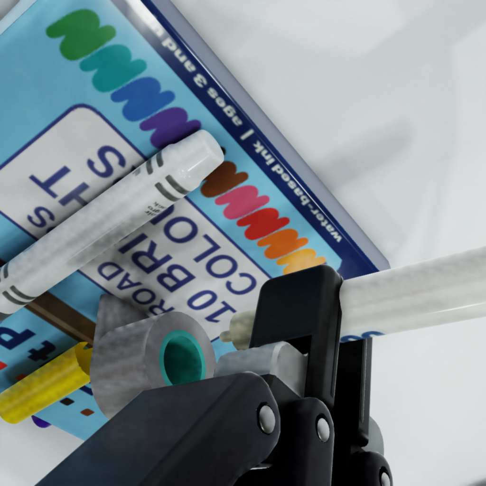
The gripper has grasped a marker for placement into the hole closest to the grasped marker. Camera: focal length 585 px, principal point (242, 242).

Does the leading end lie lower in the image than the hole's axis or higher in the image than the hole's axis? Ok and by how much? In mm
Higher, 4.7 mm
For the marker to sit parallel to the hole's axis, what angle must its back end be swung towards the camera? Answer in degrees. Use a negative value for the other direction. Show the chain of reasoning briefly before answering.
If it were straight, the marker would be seen about 53° from end-on
It's seen about 52° from end-on
Its back end leans 53 - 52 = 1° closer to the camera, so its leading end points farther from the camera
Answer: -1
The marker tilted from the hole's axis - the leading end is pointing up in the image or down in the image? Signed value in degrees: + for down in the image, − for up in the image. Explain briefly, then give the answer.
Leading end at (220, 337)
50 mm back along its center line: (380, 303)
If it were straight, that would be at (379, 295)
The difference has a component of 7.9 px down in the image
At about 4.17 px/mm, that's 7.9 / 4.17 = 1.9 mm
Its back end leans asin(1.9 / 50) = 2° that way, so its leading end points up in the image
Answer: -2
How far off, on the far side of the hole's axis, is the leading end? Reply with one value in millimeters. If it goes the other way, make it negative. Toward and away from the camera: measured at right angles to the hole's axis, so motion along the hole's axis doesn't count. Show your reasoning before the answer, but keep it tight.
Leading end at (220, 337), hole at (183, 363)
Gap along the axis ≈ 24.2 mm
Pushed straight in, it lands at (160, 353)
Its miss has a component of 19.9 px closer to the camera
Scale that way ≈ 2.15 px/mm
Offset = 19.9 / 2.15 = 9.3 mm
Answer: -9.3
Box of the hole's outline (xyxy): [163, 335, 201, 391]
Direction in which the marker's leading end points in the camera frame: [-0.79, 0.26, 0.55]
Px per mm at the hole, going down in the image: 3.1
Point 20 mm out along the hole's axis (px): (231, 351)
